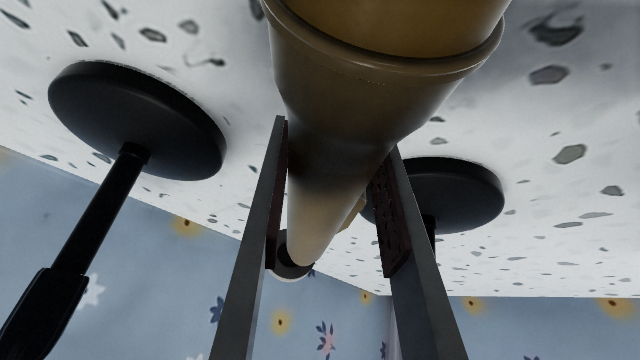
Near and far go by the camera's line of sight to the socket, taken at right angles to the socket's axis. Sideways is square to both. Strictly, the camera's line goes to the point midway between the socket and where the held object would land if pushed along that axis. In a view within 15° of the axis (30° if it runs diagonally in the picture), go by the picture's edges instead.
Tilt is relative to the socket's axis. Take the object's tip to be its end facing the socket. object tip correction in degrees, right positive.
-3.3

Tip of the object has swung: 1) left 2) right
2

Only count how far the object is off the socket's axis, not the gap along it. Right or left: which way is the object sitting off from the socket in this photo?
right

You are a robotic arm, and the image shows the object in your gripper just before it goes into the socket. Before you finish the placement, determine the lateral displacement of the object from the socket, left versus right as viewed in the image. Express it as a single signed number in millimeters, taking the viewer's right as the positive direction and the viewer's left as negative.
+9.2 mm

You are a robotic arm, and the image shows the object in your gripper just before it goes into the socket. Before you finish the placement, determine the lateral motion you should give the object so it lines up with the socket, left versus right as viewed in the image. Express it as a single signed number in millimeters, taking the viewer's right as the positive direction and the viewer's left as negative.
-9.2 mm
